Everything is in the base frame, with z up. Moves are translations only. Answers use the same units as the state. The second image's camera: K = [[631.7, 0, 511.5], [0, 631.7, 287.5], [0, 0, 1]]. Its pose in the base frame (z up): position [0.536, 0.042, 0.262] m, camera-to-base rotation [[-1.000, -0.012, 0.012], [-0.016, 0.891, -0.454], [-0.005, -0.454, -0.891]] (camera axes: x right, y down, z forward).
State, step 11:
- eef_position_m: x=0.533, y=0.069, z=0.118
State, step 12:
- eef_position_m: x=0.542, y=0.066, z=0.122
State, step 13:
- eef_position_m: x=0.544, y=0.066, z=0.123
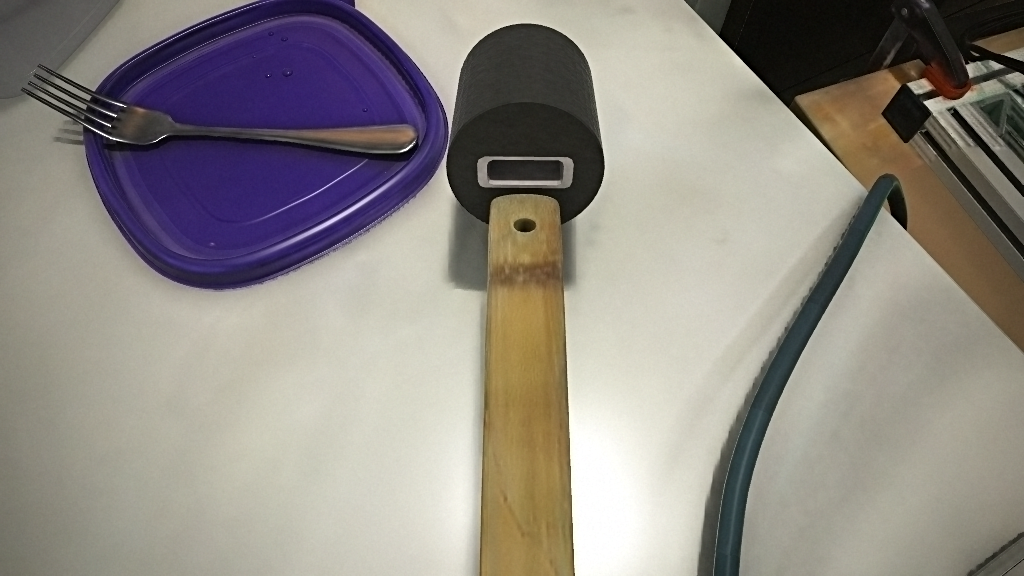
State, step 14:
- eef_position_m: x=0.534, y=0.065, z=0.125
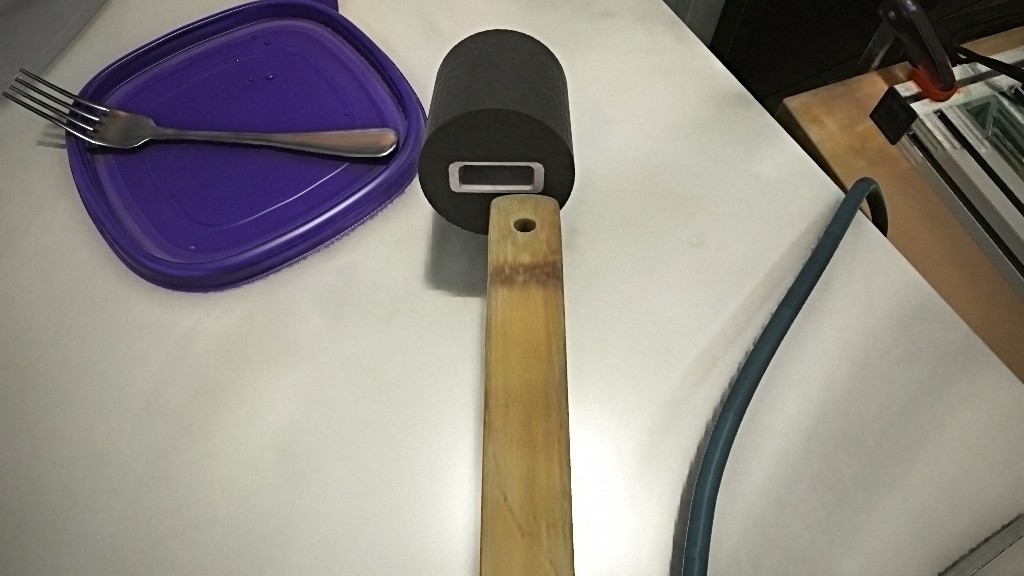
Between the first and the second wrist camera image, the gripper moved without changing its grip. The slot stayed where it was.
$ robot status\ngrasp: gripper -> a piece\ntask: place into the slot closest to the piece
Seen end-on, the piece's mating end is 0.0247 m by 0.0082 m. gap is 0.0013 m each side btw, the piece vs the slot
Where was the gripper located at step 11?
x=0.533, y=0.069, z=0.118

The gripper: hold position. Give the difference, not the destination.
x=0.000, y=0.000, z=0.000
